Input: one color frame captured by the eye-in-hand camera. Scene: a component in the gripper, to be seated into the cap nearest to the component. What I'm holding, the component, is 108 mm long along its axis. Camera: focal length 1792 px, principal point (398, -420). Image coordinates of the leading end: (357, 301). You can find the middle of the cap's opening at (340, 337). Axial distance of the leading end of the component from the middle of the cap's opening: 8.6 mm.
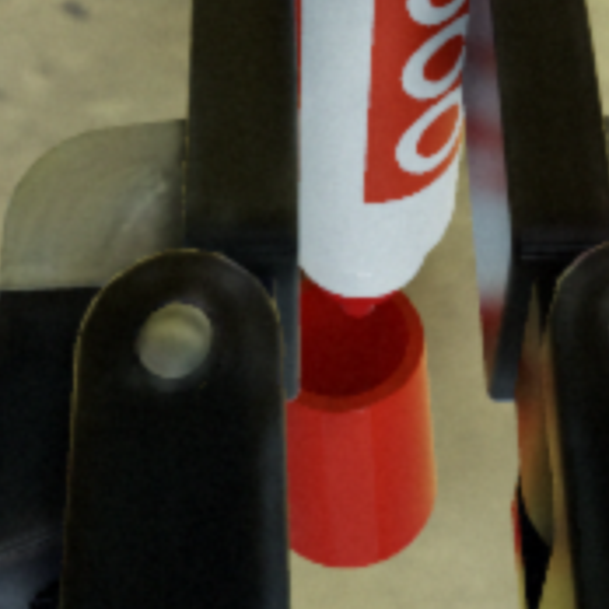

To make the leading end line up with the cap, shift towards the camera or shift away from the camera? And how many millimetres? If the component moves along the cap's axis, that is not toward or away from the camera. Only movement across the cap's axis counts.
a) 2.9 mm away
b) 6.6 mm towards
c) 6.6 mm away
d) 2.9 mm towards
a
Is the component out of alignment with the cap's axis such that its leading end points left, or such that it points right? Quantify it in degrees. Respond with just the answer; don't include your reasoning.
Left, 4°
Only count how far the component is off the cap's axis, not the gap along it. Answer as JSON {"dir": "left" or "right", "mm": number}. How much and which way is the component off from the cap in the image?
{"dir": "right", "mm": 1.8}
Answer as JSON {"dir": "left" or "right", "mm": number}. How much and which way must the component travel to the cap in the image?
{"dir": "left", "mm": 1.8}
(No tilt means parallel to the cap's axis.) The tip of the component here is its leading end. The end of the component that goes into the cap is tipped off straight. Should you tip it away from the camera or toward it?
toward
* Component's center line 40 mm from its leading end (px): (372, 13)
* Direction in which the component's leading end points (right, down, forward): [-0.05, 0.82, 0.57]
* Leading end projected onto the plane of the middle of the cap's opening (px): (360, 362)
